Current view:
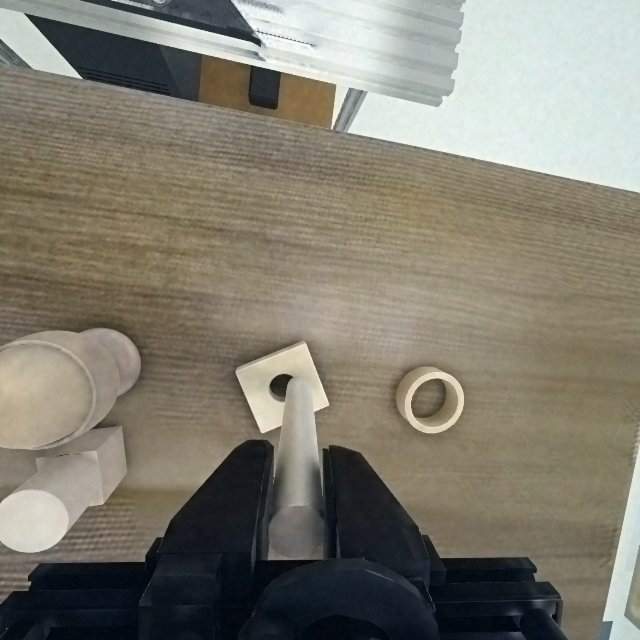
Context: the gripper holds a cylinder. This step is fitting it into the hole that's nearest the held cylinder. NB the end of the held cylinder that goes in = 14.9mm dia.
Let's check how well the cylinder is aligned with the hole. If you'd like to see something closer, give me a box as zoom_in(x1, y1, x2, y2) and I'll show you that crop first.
zoom_in(250, 350, 350, 450)
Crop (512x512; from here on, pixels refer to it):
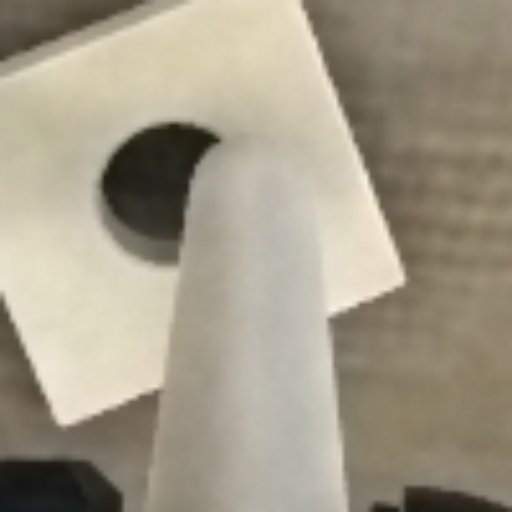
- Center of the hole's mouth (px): [172, 194]
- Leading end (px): [252, 193]
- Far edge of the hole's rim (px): [187, 263]
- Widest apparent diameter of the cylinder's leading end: 126 px
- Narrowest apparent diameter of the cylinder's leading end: 121 px
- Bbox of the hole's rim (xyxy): [99, 124, 243, 265]
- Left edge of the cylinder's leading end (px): [190, 206]
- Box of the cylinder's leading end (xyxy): [189, 131, 314, 253]
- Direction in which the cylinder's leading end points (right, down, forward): [-0.07, -0.09, 0.99]
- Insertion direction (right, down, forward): [-0.15, -0.11, 0.98]
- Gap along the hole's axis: 2.3 mm
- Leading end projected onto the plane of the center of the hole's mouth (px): [250, 187]
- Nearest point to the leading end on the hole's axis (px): [173, 201]
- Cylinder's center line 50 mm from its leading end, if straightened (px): [302, 365]
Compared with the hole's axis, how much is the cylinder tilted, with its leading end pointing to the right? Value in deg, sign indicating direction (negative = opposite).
4
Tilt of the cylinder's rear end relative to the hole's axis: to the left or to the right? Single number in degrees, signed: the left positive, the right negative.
4
